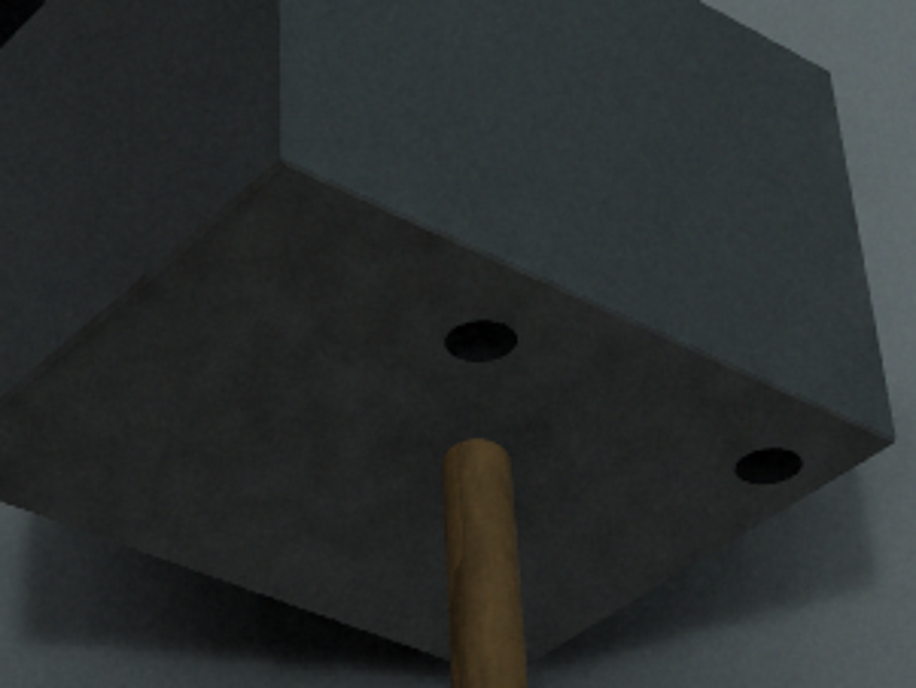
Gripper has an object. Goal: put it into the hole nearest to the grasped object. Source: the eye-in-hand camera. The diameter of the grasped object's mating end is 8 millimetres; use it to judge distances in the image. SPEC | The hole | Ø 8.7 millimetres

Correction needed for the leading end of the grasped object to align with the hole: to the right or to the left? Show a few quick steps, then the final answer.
Leading end at (476, 459), hole at (481, 341)
Gap along the axis ≈ 18.3 mm
Pushed straight in, it lands at (467, 329)
Its miss has a component of 12.4 px to the left
Scale that way ≈ 8.34 px/mm
Offset = 12.4 / 8.34 = 1.5 mm
Final answer: right
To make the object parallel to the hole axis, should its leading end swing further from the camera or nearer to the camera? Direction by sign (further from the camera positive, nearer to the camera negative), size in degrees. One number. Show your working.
If it were straight, the object would be seen about 58° from end-on
It's seen about 39° from end-on
Its rear end leans 58 - 39 = 19° nearer to the camera, so its leading end points further from the camera
Final answer: -19
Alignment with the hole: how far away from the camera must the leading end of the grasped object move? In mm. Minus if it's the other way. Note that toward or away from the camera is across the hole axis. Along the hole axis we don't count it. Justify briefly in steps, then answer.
Leading end at (476, 459), hole at (481, 341)
Gap along the axis ≈ 18.3 mm
Pushed straight in, it lands at (467, 329)
Its miss has a component of 12.7 px nearer to the camera
Scale that way ≈ 4.78 px/mm
Offset = 12.7 / 4.78 = 2.7 mm
Final answer: 2.7
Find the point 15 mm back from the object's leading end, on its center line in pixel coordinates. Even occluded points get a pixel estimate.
(481, 545)
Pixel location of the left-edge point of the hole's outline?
(444, 343)
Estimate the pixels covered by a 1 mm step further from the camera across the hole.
4.7
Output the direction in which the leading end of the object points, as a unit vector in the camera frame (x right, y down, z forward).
[-0.01, -0.54, 0.84]
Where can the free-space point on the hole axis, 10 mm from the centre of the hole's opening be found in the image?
(485, 411)
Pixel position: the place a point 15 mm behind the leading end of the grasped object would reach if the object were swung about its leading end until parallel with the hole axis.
(483, 573)
